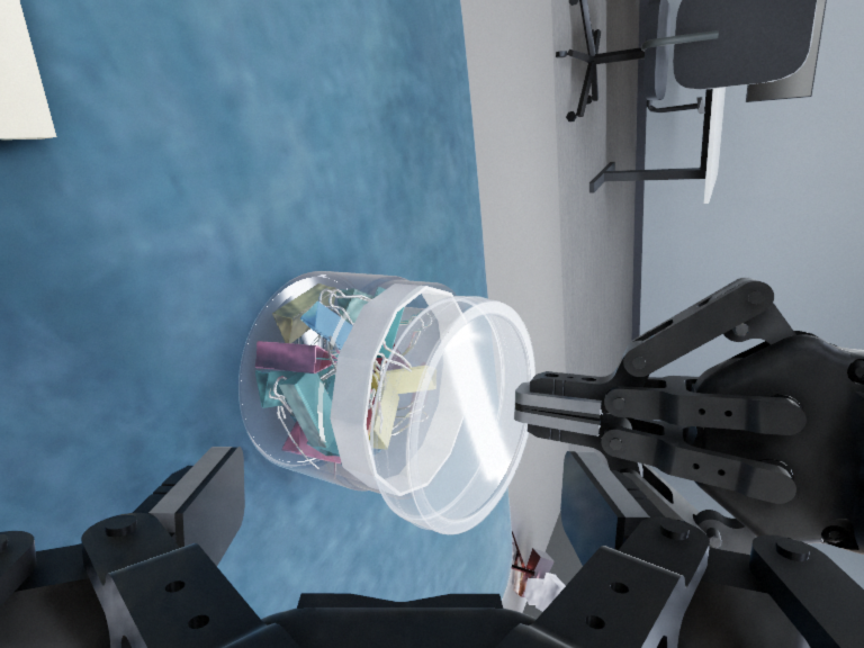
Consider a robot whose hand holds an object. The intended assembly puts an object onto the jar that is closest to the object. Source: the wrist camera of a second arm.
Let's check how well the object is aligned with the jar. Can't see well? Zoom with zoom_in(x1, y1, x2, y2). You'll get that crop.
zoom_in(210, 150, 640, 580)
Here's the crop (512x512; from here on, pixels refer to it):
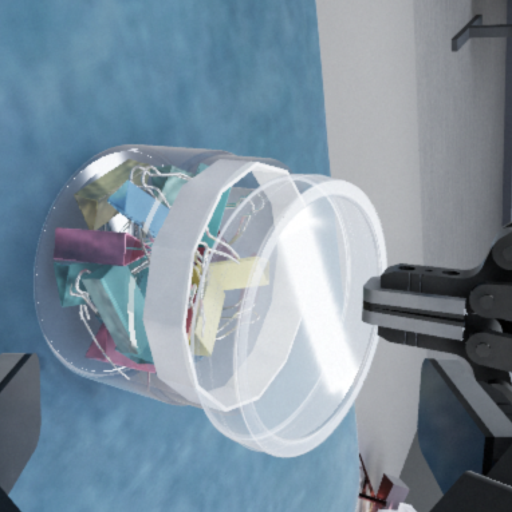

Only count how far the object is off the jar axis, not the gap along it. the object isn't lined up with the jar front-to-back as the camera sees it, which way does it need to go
forward, toward the camera

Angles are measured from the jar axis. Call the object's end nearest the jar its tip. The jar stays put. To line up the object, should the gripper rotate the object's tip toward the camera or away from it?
Rotate the tip 7° toward the camera.

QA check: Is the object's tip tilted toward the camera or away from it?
The tip is tilted 7° away from the camera.

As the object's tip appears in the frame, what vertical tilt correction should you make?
Tip tilted down

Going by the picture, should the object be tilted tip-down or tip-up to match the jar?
tip-down
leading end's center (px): [282, 306]
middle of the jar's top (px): [257, 285]
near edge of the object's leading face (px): [195, 290]
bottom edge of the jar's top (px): [233, 411]
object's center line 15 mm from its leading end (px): [315, 315]
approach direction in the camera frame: [-0.87, -0.10, 0.49]
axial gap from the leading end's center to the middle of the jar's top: 7.4 mm
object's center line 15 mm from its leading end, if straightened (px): [318, 313]
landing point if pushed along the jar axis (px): [265, 303]
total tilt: 7°
